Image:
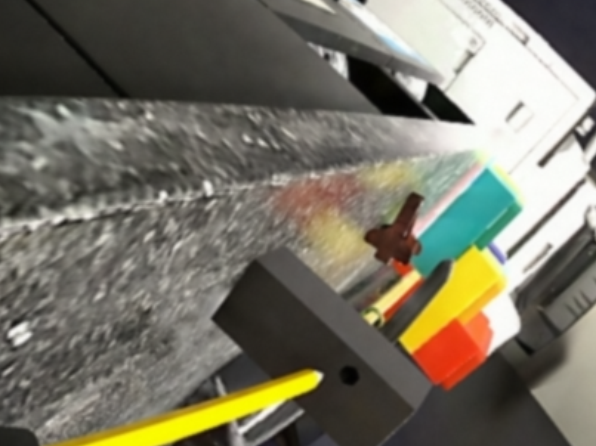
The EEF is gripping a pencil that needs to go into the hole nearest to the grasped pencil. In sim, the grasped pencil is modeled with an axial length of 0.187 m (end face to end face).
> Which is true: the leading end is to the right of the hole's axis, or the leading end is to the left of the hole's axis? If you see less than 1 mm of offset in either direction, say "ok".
left
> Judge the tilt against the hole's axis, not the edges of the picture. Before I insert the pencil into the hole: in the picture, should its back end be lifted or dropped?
Dropped
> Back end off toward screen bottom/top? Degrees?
Toward screen top, 9°
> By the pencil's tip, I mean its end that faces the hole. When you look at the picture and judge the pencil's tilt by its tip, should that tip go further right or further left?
The tip should go further left.
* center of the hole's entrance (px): x=349, y=375
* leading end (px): x=321, y=374
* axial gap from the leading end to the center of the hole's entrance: 4 mm
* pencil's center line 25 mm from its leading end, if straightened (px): x=295, y=397
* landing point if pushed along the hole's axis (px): x=325, y=371
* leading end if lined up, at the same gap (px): x=345, y=379
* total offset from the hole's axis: 10 mm
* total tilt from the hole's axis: 10 deg
